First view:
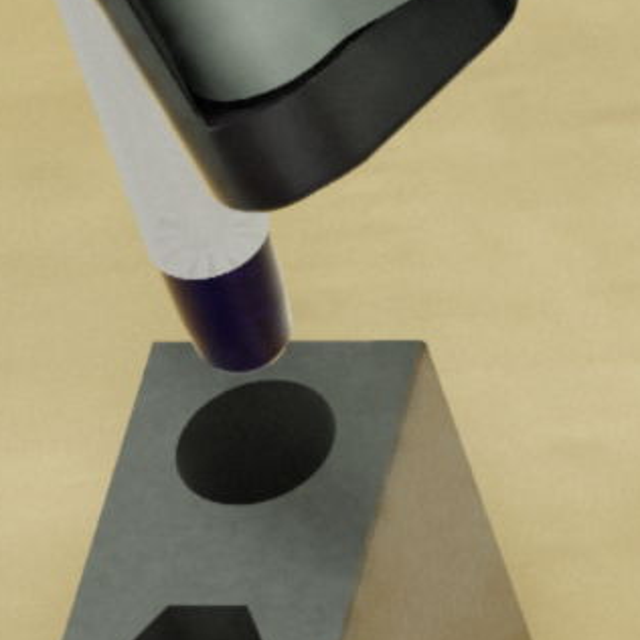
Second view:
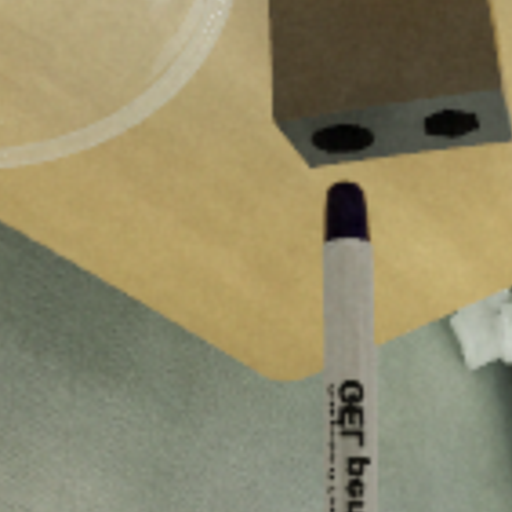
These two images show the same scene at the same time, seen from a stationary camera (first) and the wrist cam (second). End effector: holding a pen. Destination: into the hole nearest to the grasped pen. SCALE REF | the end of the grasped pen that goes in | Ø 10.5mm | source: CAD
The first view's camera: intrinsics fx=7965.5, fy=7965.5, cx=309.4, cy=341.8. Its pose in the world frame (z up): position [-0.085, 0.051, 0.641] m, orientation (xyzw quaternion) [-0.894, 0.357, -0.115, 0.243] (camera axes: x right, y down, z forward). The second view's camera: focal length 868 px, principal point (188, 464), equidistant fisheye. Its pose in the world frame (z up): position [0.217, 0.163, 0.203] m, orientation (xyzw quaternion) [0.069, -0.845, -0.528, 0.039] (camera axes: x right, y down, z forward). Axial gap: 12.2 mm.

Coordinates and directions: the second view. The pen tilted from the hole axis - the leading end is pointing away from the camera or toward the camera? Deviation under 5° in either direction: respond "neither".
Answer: neither
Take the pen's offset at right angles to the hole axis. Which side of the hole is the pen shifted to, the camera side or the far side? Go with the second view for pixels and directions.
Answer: The camera side, 3.0 mm.
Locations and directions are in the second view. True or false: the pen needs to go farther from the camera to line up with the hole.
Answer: True
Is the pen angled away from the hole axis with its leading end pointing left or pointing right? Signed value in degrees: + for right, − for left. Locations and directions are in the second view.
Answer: 1
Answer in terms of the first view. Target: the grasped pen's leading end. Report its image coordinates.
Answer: (250, 351)
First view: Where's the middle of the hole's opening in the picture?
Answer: (255, 442)
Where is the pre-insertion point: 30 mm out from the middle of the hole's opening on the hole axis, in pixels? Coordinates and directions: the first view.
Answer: (163, 201)
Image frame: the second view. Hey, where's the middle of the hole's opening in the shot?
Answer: (342, 139)
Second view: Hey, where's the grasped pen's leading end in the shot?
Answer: (344, 183)
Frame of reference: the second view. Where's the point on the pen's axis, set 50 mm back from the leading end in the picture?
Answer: (349, 417)
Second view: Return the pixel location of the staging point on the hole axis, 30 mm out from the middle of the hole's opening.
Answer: (349, 267)
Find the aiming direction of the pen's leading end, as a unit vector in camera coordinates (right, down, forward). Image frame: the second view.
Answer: [0.02, -0.99, 0.11]
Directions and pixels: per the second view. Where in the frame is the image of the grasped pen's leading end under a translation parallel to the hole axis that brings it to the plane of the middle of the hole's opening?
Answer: (341, 133)
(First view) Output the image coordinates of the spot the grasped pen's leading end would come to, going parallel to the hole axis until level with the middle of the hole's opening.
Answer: (286, 447)
